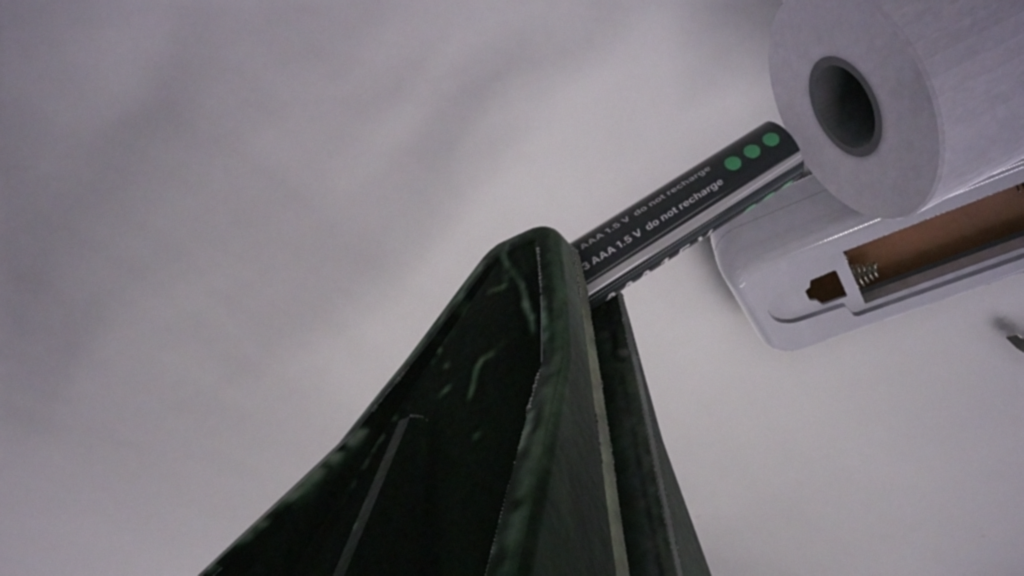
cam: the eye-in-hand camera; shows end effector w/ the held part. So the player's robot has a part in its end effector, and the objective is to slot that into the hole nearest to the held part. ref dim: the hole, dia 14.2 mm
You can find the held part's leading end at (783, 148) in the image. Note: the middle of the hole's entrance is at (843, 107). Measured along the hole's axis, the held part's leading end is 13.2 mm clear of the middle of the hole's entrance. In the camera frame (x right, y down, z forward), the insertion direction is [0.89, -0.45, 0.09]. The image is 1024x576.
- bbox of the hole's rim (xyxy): [814, 65, 875, 148]
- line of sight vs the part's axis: 62 degrees
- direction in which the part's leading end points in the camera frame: [0.84, -0.53, 0.11]
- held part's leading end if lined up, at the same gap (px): (772, 142)
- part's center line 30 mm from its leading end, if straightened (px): (613, 233)
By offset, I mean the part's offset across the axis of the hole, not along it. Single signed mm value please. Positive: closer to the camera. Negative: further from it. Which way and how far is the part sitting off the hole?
2
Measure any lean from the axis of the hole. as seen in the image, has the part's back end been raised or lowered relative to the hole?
it's been lowered.
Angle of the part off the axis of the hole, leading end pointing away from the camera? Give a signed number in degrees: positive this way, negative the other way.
1
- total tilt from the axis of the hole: 5 degrees
